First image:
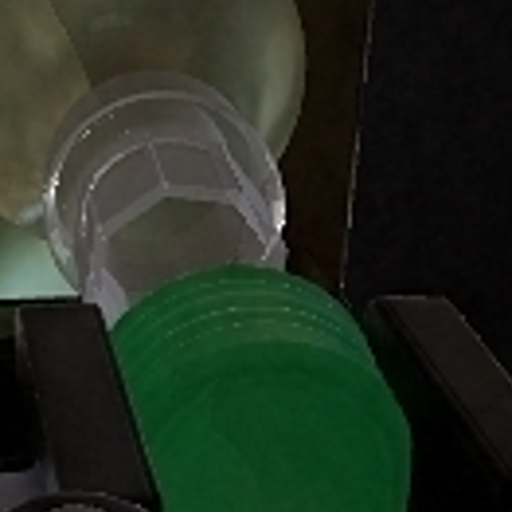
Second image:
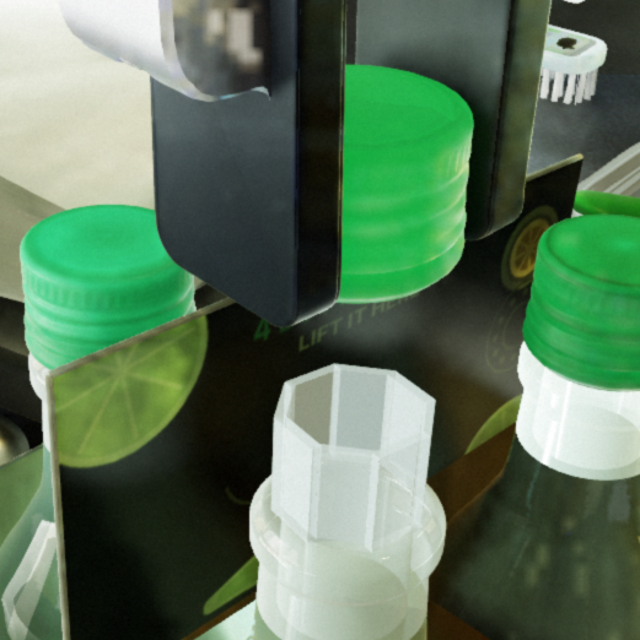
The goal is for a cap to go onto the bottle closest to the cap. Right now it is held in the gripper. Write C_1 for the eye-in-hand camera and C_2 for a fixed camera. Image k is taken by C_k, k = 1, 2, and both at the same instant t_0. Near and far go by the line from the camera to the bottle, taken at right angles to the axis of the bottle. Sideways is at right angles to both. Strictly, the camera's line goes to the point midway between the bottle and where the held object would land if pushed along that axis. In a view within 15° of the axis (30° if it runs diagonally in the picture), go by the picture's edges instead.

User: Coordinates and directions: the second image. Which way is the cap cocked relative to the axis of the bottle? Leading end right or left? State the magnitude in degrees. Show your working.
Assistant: Leading end at x=348, y=252
10 mm back along its center line: x=352, y=171
If it were straight, that would be at x=354, y=170
The difference has a component of 1.3 px left
At about 9.22 px/mm, that's 1.3 / 9.22 = 0.1 mm
Its back end leans asin(0.1 / 10) = 1° that way, so its leading end points right
So: 1 deg right

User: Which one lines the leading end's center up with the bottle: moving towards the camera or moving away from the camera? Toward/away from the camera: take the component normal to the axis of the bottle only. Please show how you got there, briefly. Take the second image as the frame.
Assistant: The second image: leading end at x=348, y=252, bottle at x=355, y=408
The first image: leading end at x=225, y=391, bottle at x=184, y=277
Let g be the gap along the axis, d the offset away from the second image's camera, and s the offset to the right in the second image
s ≈ -2.1 mm
In the second image it looks 17.6 mm out along the axis: 0.82 g + 0.57 d = 17.6
In the first image it looks 0.2 mm across the axis (right is positive): -0.92 d - 0.39 s = 0.2
Solving: g = 21.0 mm, d = 0.7 mm
So: Towards

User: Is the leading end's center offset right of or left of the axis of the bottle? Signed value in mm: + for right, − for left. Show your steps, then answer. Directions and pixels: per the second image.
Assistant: Leading end at x=348, y=252, bottle at x=355, y=408
Gap along the axis ≈ 20.9 mm
Pushed straight on, it lands at x=339, y=404
Its miss has a component of 16.9 px left
Scale that way ≈ 8.24 px/mm
Offset = 16.9 / 8.24 = 2.1 mm
So: -2.1

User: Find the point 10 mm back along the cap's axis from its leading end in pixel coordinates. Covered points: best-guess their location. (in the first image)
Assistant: x=246, y=444

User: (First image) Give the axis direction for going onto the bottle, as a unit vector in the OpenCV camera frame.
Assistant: [0.01, -0.39, 0.92]

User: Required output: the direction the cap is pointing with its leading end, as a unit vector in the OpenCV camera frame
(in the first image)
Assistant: [-0.01, -0.38, 0.92]

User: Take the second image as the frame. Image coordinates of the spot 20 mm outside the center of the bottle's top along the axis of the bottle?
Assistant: x=366, y=263

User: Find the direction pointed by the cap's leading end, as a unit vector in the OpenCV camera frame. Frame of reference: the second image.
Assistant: [-0.02, 0.83, 0.56]

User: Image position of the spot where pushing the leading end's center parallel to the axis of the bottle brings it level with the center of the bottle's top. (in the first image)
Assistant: x=193, y=295

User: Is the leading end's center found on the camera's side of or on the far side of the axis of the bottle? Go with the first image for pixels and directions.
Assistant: Far side

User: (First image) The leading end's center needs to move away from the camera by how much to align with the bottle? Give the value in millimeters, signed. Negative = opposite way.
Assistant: -2.1
